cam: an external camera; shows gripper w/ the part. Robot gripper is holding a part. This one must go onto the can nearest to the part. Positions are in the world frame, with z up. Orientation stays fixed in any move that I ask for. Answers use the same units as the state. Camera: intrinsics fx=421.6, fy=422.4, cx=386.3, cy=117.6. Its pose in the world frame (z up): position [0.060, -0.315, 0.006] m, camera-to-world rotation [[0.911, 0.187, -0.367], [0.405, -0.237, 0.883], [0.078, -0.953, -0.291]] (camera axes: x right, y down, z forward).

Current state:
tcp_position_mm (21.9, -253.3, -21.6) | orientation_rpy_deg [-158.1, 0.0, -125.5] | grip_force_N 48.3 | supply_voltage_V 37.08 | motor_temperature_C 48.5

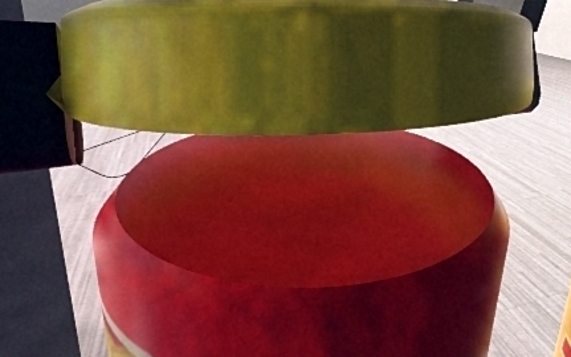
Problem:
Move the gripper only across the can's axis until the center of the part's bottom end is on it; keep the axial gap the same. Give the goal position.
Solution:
(24.7, -256.7, -21.6)
